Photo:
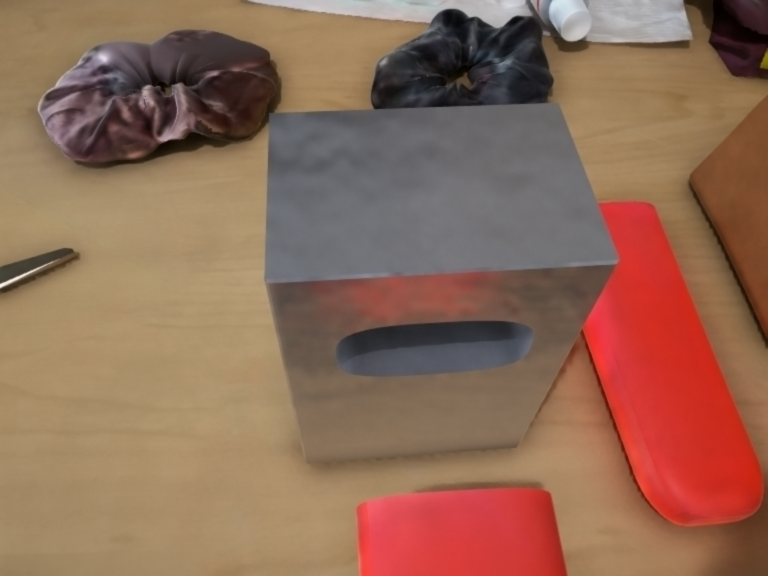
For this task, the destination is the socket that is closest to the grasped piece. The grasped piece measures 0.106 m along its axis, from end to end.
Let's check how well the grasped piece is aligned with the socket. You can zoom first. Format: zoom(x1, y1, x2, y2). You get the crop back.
zoom(260, 186, 650, 576)
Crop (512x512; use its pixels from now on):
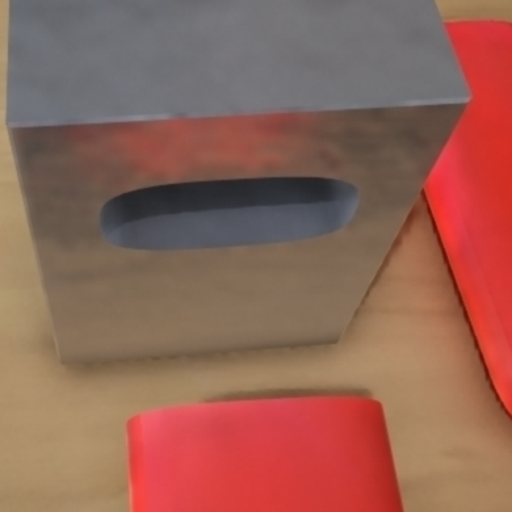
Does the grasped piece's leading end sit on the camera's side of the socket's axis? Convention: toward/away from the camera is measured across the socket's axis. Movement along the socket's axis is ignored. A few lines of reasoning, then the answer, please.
Leading end at (253, 419), socket at (229, 215)
Gap along the axis ≈ 33.4 mm
Pushed straight in, it lands at (227, 241)
Its miss has a component of 24.9 px away from the camera
Scale that way ≈ 2.56 px/mm
Offset = 24.9 / 2.56 = 9.7 mm
Final answer: no
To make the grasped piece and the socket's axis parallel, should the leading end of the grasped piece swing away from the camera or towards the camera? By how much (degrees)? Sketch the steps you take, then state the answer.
If it were straight, the grasped piece would be seen about 75° from end-on
It's seen about 73° from end-on
Its back end leans 75 - 73 = 2° towards the camera, so its leading end points away from the camera
Final answer: towards, 2°
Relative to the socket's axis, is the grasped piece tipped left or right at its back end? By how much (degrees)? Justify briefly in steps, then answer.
Leading end at (253, 419)
10 mm back along its center line: (263, 483)
If it were straight, that would be at (263, 483)
The difference has a component of 0.1 px left
At about 6.31 px/mm, that's 0.1 / 6.31 = 0.0 mm
Its back end leans asin(0.0 / 10) = 0° that way
Final answer: 0°
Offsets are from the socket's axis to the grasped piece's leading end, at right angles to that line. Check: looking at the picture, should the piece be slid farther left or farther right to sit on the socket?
Farther right
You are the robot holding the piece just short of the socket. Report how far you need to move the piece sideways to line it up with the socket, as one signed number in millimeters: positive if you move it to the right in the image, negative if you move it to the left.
+1.2 mm
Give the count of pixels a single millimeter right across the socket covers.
5.6
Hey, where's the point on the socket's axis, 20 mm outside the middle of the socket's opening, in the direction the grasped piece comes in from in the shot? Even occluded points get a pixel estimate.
(246, 320)
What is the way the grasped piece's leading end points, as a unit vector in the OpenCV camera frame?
[-0.08, -0.79, 0.61]
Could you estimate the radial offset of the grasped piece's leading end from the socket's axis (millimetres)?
9.8 mm
